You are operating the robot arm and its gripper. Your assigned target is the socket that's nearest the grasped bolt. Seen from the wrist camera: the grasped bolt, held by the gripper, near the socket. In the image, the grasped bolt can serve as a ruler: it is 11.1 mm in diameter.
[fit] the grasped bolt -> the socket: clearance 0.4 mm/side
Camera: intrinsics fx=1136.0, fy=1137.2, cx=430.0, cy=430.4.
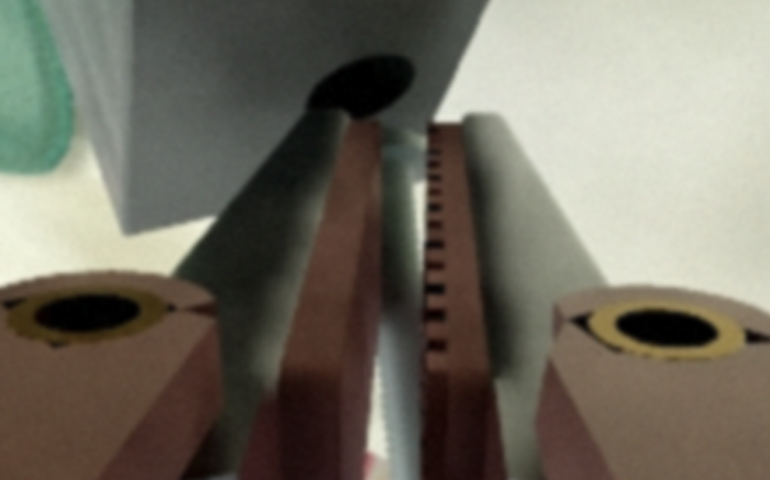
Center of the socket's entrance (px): [360, 91]
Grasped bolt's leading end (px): [379, 139]
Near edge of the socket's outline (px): [349, 62]
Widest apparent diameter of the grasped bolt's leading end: 96 px
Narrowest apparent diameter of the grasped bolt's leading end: 44 px
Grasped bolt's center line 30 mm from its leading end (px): [412, 421]
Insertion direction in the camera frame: [-0.36, -0.91, 0.20]
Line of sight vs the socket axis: 62 deg
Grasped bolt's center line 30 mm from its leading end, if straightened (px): [487, 402]
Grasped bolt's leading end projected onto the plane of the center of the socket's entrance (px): [364, 101]
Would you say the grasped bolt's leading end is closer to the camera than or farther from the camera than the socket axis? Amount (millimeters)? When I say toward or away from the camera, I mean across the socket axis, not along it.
Farther, 2.4 mm
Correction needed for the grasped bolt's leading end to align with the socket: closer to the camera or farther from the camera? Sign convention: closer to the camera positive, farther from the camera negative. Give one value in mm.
+2.4
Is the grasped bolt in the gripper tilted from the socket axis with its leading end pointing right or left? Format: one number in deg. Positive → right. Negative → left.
+15
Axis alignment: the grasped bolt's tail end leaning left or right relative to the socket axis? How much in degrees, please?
Left, 15 deg
